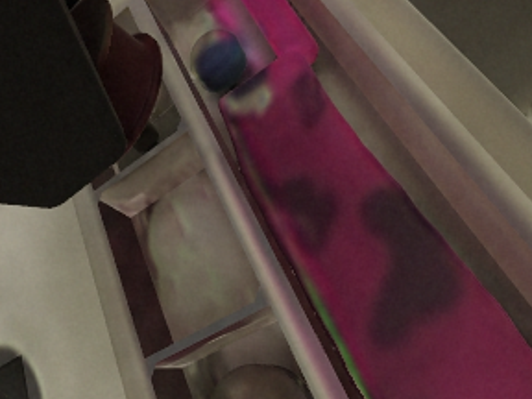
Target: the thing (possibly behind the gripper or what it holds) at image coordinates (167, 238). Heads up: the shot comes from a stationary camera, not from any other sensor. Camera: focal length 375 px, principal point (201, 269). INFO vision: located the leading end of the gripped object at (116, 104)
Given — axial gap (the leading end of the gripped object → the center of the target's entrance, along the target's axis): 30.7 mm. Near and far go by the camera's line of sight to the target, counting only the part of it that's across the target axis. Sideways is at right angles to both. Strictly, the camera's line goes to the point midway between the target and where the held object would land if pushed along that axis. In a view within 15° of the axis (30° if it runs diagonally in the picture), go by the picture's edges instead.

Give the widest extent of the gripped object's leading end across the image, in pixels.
146 px
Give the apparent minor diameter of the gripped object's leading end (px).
63 px
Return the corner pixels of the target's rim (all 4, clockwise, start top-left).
(95, 197), (187, 130), (266, 295), (144, 359)
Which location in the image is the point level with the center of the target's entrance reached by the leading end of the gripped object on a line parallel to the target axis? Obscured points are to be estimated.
(206, 191)
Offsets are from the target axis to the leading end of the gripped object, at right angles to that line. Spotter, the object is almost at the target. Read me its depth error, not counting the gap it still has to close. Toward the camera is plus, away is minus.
+0.9 mm
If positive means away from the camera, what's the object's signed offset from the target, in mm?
-0.9 mm
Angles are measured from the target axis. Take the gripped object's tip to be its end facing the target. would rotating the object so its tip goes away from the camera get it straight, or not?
yes
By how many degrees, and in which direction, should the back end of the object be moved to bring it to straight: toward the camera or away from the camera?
13°, toward the camera
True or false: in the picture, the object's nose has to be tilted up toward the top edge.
False
